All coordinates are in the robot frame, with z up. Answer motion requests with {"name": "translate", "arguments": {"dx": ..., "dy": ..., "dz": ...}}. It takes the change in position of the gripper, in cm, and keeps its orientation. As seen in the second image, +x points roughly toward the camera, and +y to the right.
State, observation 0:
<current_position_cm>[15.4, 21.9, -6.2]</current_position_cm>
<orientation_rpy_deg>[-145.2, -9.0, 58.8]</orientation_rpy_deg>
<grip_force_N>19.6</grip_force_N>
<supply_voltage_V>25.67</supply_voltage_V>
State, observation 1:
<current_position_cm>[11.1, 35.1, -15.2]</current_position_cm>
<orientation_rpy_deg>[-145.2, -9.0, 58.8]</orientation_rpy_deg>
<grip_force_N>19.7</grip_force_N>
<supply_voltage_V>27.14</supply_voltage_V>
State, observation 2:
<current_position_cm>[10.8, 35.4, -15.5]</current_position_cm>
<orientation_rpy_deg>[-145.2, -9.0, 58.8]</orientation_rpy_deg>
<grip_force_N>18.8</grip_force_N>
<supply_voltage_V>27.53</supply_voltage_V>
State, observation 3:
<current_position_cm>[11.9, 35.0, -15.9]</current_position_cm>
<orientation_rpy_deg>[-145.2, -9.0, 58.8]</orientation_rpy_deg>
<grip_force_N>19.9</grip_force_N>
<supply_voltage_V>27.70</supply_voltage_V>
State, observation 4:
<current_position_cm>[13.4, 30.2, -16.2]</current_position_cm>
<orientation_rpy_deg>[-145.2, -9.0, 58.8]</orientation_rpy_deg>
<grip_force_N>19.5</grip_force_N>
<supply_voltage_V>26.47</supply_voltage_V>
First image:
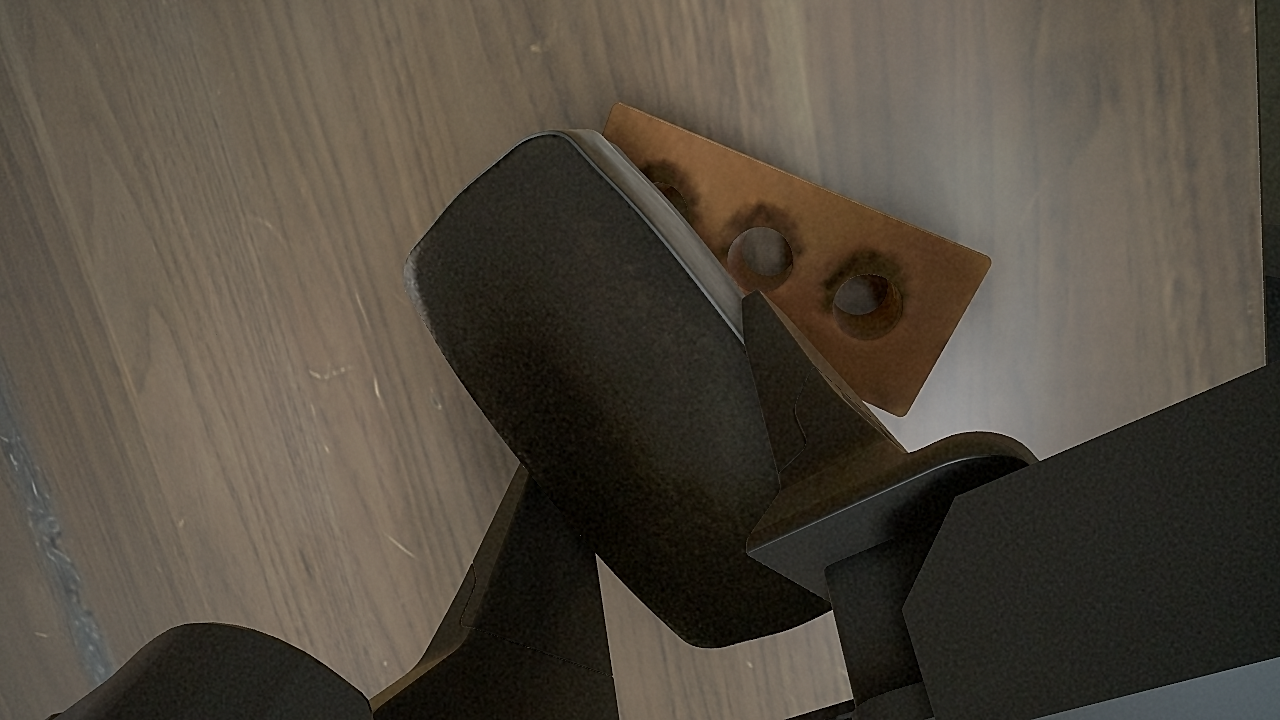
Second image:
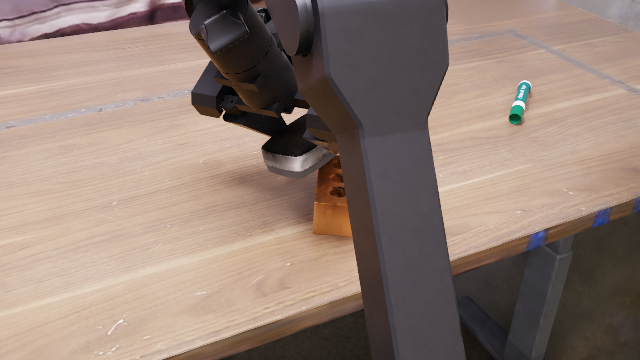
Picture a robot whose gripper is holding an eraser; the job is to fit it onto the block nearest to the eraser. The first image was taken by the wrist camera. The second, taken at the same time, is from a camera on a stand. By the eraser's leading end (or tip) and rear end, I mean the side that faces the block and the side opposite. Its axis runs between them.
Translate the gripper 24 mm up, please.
{"name": "translate", "arguments": {"dx": 0.0, "dy": 0.0, "dz": 2.4}}
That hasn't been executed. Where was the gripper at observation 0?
[15.4, 21.9, -6.2]
